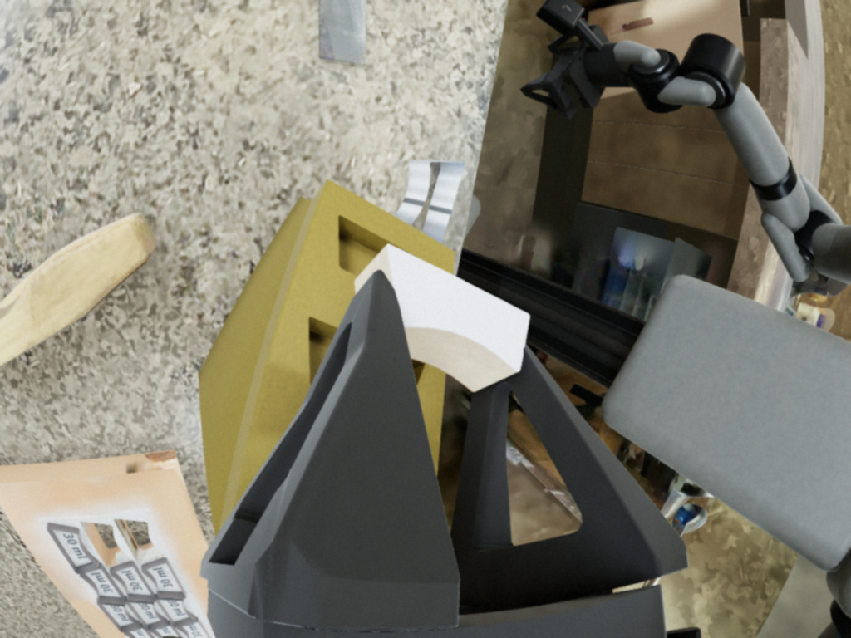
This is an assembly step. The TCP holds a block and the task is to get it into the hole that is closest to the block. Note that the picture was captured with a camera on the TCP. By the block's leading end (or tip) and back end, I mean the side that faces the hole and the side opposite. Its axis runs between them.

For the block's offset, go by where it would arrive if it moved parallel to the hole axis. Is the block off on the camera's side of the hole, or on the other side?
the camera's side
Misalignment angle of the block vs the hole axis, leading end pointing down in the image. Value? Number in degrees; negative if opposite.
5
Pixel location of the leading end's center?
(425, 342)
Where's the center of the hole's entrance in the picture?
(365, 371)
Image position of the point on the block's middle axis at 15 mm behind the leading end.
(459, 319)
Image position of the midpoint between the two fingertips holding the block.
(440, 315)
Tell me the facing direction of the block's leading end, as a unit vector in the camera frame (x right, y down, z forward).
[-0.56, 0.42, 0.71]
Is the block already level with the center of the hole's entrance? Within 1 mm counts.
No
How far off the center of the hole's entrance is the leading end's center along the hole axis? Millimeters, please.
43 mm
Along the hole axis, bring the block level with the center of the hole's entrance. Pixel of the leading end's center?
(353, 377)
